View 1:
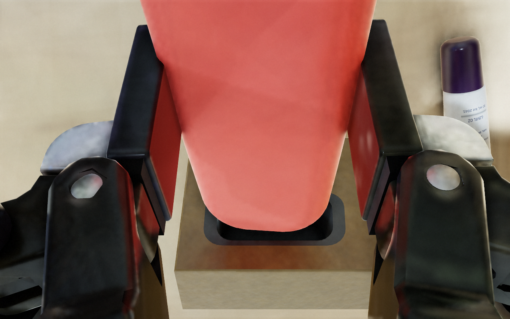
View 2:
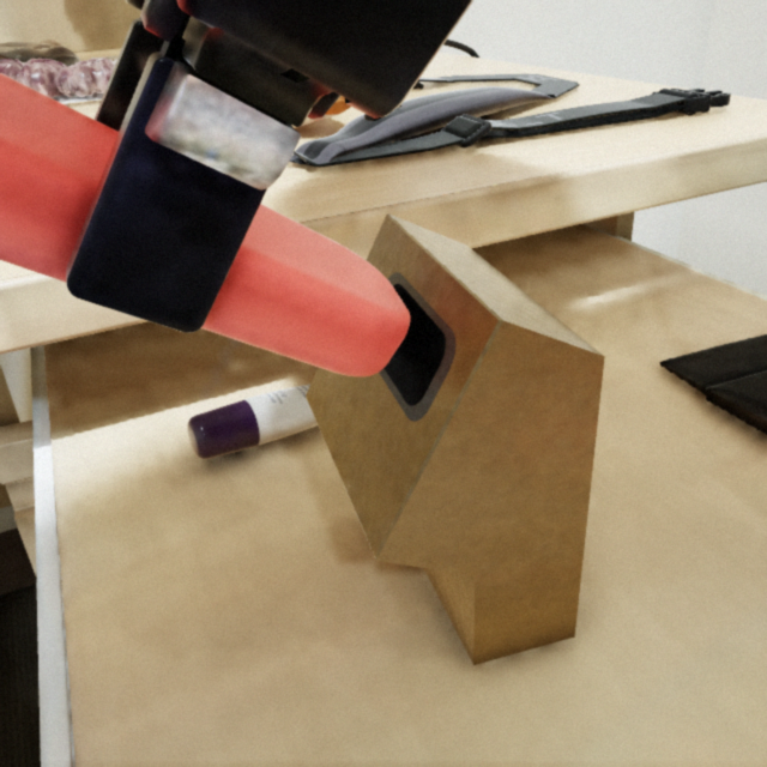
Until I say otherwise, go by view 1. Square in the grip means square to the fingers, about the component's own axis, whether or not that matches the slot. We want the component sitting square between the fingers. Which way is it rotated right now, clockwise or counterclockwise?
Right now it's rotated clockwise, by 5.4°.
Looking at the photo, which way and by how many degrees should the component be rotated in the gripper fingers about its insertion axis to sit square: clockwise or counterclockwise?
counterclockwise, 5.4°
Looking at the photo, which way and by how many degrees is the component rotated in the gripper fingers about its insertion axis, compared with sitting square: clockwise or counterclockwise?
clockwise, 5.4°
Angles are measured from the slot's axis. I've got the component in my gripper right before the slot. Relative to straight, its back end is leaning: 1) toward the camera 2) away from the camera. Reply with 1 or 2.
1
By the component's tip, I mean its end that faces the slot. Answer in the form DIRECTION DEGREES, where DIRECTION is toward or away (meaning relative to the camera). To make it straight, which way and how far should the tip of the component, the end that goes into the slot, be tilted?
toward 5.9
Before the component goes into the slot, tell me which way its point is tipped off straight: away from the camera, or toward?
Away
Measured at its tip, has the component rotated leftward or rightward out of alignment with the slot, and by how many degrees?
Rightward, 2.7°
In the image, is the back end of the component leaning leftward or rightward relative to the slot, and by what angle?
Leftward, 2.7°
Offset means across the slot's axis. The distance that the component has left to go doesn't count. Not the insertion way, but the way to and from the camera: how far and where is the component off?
3.4 mm too close to the camera
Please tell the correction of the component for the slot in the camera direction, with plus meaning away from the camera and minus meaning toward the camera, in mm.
+3.4 mm
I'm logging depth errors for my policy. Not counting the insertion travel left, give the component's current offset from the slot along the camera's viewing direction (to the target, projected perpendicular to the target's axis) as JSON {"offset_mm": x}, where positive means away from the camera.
{"offset_mm": -3.4}
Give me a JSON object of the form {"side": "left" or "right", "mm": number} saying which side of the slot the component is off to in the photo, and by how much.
{"side": "left", "mm": 2.9}
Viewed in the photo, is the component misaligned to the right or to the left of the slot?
Left
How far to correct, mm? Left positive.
-2.9 mm
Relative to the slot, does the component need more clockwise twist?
No.
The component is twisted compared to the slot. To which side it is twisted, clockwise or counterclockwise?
Clockwise
